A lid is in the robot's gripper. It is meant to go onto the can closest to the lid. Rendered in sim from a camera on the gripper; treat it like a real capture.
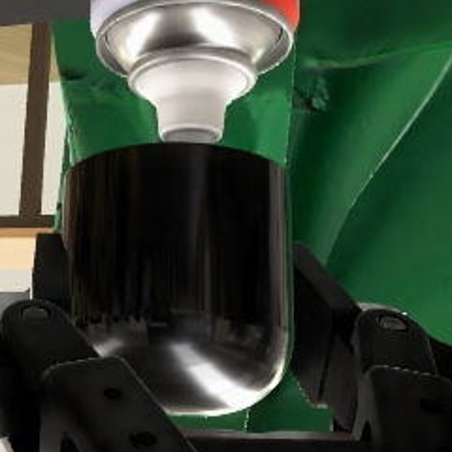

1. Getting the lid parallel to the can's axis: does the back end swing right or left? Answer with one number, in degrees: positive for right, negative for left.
0
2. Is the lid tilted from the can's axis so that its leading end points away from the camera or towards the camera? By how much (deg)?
away, 5°
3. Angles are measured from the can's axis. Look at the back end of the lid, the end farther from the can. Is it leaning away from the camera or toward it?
Toward it
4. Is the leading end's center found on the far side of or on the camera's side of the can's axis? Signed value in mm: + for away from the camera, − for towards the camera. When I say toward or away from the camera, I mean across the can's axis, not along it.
-4
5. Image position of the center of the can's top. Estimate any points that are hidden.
(190, 138)
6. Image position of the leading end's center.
(174, 185)
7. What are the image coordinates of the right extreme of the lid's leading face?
(289, 185)
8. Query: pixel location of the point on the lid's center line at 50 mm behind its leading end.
(171, 400)
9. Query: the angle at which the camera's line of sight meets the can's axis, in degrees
71°
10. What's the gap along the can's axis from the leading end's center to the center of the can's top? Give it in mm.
13 mm
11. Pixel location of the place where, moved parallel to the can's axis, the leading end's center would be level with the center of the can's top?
(174, 133)
